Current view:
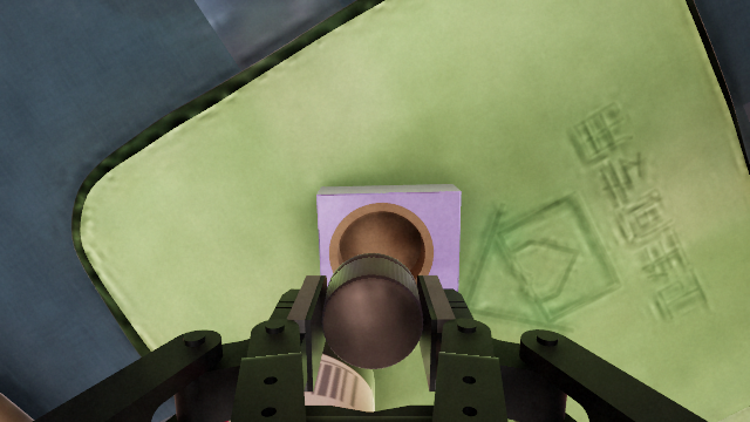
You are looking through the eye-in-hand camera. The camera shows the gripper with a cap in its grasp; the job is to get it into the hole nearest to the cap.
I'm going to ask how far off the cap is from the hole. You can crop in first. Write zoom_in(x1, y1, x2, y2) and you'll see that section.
zoom_in(220, 160, 450, 390)
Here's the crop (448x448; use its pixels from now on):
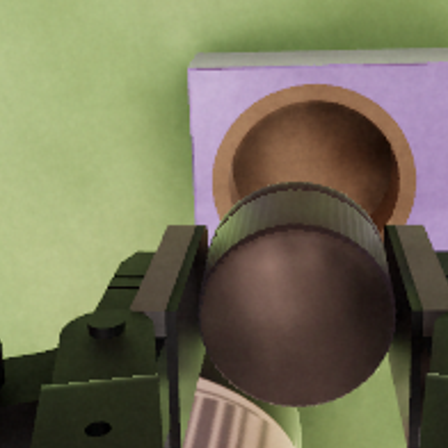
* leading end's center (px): (296, 264)
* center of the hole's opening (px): (314, 183)
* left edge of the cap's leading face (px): (208, 270)
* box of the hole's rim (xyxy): [229, 100, 399, 262]
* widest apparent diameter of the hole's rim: 171 px
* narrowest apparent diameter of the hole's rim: 161 px
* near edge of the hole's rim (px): (308, 100)
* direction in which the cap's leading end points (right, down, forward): [0.00, -0.22, 0.98]
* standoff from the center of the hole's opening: 33.6 mm
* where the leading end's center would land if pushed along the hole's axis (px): (294, 201)
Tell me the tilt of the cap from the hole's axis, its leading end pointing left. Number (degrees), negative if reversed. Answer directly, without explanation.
-1
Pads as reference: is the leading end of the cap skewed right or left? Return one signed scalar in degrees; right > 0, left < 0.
0
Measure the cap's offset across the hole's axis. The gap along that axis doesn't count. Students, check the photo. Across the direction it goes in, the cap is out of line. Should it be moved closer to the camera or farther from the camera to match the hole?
Closer
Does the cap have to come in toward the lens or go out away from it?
in
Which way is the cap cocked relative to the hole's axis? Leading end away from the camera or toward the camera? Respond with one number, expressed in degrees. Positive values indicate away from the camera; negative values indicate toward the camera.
1
